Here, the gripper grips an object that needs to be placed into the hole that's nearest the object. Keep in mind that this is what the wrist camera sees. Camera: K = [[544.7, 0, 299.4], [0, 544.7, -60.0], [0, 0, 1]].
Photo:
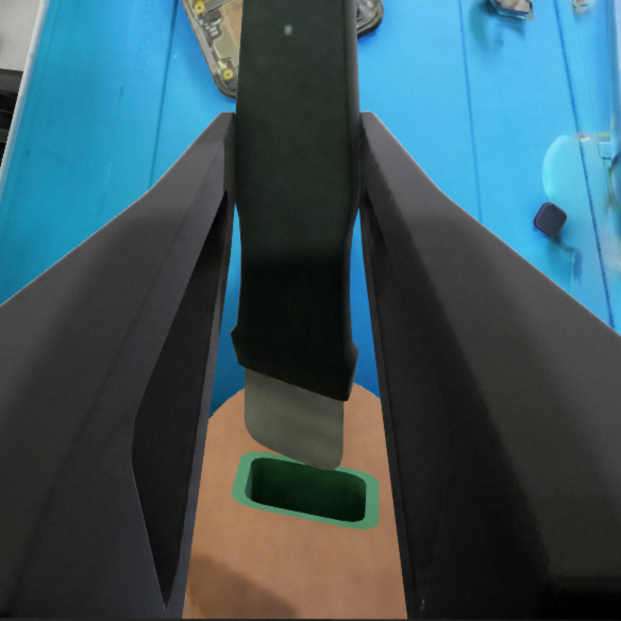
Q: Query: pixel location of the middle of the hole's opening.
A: (305, 488)

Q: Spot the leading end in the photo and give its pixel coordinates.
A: (291, 457)

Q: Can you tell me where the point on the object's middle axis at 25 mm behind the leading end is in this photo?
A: (293, 332)

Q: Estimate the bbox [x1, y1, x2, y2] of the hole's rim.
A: [242, 454, 366, 525]

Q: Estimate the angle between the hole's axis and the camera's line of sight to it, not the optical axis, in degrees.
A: 37

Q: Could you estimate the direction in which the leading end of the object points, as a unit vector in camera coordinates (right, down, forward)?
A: [-0.02, 1.00, 0.00]

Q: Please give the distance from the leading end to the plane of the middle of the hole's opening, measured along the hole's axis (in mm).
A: 21

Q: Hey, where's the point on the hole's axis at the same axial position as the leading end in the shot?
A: (306, 405)

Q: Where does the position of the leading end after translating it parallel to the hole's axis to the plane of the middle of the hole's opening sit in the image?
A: (290, 546)

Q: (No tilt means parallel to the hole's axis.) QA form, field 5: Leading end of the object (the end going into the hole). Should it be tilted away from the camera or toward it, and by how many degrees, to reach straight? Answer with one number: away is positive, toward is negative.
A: 8°

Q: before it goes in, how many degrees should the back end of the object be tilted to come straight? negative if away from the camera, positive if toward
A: +8°

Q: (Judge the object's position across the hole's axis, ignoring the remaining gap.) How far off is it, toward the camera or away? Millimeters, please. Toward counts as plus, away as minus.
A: +11 mm

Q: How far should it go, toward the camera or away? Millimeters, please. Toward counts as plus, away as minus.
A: -11 mm

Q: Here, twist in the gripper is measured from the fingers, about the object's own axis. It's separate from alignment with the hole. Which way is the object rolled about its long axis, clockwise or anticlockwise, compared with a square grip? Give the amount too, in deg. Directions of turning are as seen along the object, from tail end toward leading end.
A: 22° clockwise

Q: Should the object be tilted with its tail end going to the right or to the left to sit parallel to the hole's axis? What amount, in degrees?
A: 1° left

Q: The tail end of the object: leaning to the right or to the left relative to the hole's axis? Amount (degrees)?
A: 1° right

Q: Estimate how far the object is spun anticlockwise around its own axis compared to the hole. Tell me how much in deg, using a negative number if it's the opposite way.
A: -13

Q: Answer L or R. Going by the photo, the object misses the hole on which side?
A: L

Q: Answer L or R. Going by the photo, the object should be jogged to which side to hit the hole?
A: R
